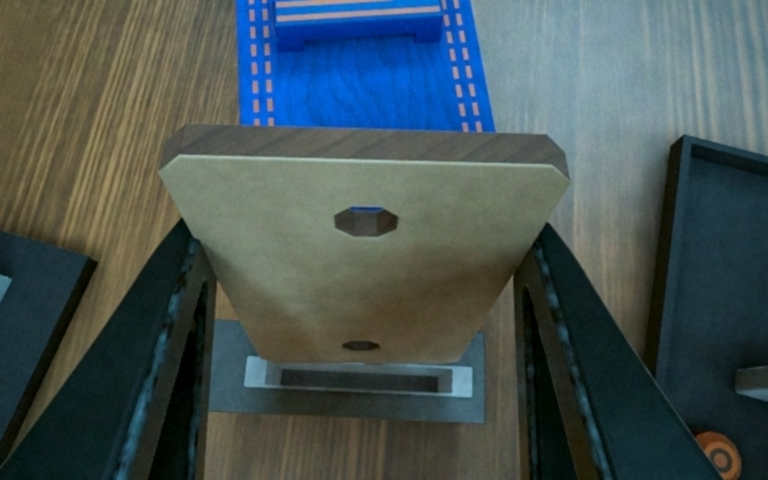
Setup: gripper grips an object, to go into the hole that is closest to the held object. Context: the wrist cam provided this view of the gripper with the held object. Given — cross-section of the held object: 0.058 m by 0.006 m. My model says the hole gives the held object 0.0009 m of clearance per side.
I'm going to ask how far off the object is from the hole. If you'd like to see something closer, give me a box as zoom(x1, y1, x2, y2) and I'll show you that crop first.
zoom(210, 40, 620, 450)
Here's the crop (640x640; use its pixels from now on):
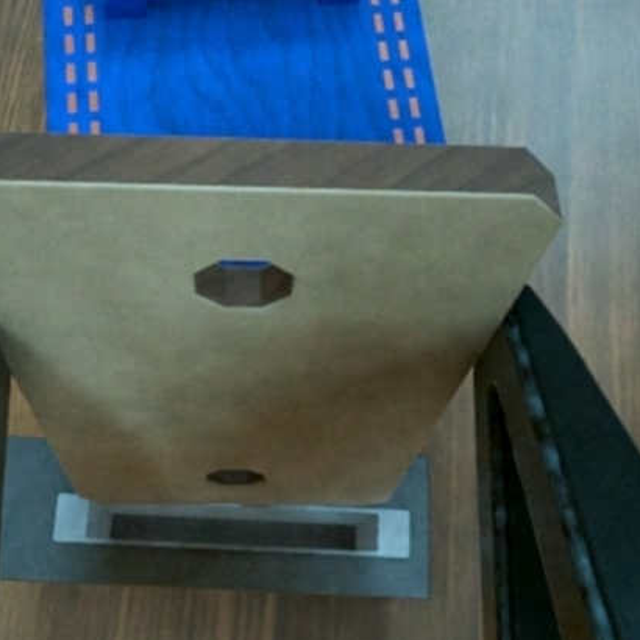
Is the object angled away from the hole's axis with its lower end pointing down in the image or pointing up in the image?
Down
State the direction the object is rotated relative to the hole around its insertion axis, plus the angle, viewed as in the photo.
counterclockwise, 2°
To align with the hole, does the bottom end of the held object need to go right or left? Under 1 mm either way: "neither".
neither
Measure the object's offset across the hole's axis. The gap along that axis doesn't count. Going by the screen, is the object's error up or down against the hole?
The error is up on the screen.
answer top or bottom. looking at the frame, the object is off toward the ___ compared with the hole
top
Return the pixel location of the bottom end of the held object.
[234, 489]
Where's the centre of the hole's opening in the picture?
[233, 525]
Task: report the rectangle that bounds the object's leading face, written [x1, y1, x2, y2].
[94, 473, 372, 506]
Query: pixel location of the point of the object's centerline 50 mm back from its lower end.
[238, 390]
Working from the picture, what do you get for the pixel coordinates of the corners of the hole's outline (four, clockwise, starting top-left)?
[89, 499], [378, 513], [378, 552], [85, 538]
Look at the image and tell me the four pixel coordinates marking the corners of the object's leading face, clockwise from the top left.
[97, 473], [370, 476], [372, 506], [94, 503]
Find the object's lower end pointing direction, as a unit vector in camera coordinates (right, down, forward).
[-0.05, 0.46, 0.88]
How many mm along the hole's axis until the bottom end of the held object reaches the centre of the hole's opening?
Unclear when looking along the axis: about 5 to 24 mm. A side view would help.
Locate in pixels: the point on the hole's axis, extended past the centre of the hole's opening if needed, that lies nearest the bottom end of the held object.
[233, 520]
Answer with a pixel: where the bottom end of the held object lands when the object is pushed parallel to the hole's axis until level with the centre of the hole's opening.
[234, 496]
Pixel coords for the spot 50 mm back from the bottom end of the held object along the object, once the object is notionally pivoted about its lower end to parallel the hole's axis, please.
[235, 449]
